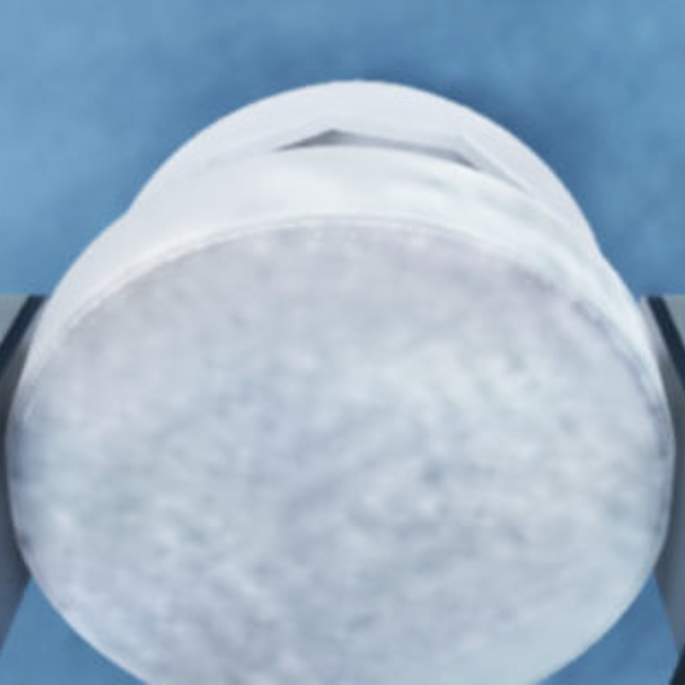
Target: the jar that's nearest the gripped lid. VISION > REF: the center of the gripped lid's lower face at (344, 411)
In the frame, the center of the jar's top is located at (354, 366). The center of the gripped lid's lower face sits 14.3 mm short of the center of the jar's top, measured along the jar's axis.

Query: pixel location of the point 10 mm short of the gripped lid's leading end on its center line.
(341, 489)
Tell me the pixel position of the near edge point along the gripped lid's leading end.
(364, 139)
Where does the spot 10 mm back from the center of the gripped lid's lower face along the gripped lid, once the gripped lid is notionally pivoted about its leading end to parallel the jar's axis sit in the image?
(341, 449)
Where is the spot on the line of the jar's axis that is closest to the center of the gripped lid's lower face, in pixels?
(351, 412)
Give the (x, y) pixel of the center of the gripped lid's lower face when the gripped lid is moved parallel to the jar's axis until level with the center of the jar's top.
(347, 365)
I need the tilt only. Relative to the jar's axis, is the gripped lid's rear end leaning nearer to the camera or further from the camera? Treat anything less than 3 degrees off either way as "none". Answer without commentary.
further
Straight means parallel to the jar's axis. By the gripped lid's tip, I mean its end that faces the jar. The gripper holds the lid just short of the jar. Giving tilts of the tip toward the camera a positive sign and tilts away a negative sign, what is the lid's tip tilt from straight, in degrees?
+21.5°
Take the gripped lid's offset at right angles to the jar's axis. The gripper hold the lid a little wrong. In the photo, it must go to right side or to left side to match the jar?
Right side
